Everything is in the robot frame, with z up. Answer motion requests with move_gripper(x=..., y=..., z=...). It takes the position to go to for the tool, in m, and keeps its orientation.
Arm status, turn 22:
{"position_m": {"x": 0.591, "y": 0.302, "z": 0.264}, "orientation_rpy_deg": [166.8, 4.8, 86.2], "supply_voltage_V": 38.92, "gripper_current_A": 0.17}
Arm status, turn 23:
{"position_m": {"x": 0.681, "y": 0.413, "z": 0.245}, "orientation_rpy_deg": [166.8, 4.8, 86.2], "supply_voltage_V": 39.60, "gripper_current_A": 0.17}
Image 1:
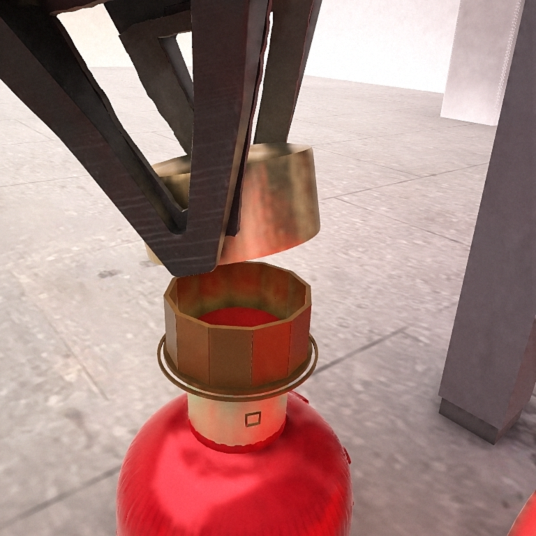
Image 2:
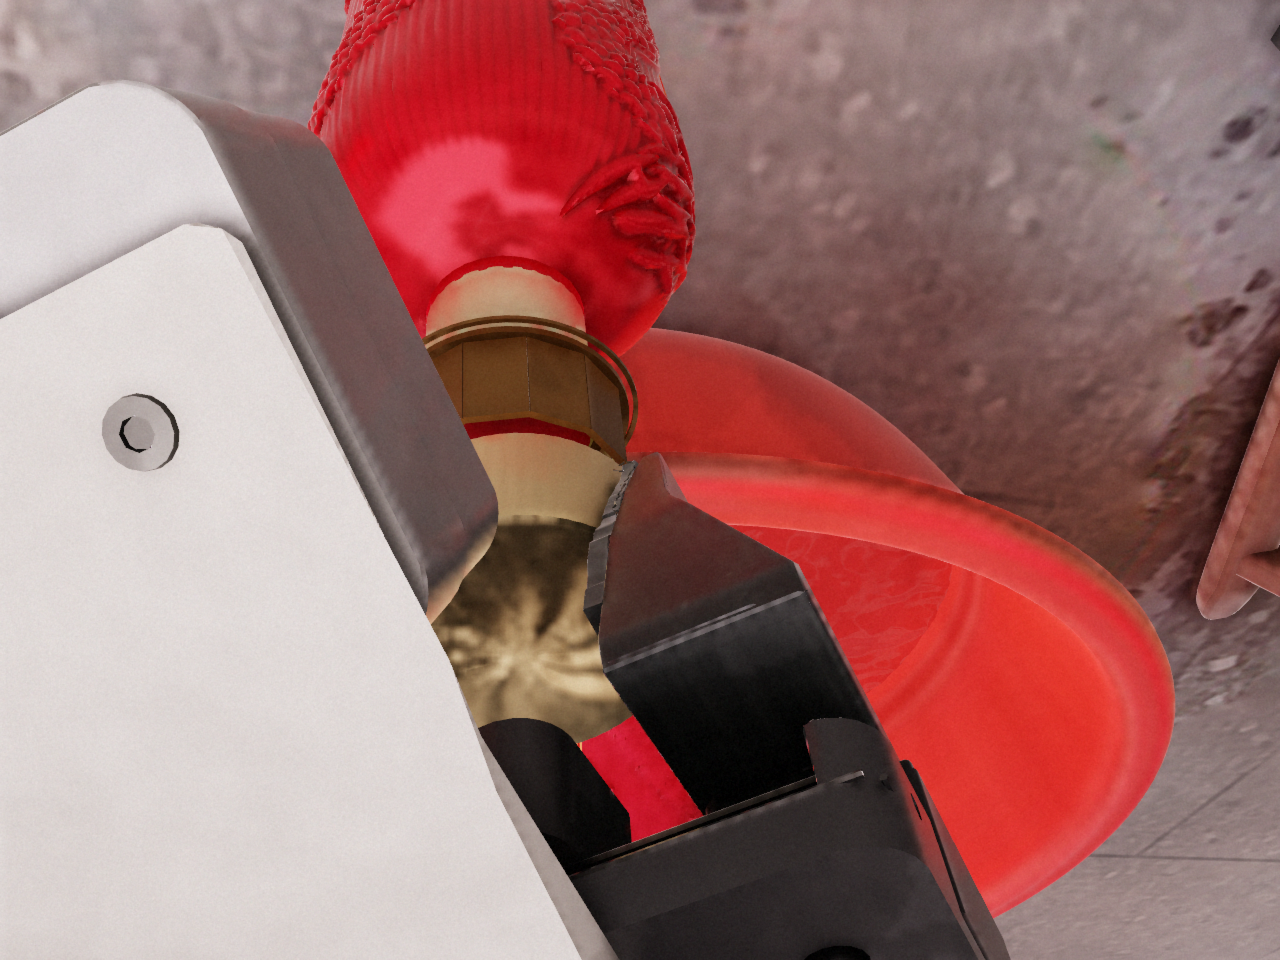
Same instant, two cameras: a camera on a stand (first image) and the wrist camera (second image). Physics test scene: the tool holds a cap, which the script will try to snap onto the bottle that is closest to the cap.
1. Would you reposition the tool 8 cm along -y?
move_gripper(x=0.681, y=0.333, z=0.245)

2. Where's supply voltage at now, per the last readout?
39.60 V

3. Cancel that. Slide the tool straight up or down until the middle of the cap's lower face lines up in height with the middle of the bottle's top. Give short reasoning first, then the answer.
Now at {"x": 0.681, "y": 0.413, "z": 0.245}
Move by {"x": 0.000, "y": 0.000, "z": -0.014}
x: 0.681 + 0.000 = 0.681
y: 0.413 + 0.000 = 0.413
z: 0.245 - 0.014 = 0.231
So: move_gripper(x=0.681, y=0.413, z=0.231)

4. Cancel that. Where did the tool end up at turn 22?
{"x": 0.591, "y": 0.302, "z": 0.264}
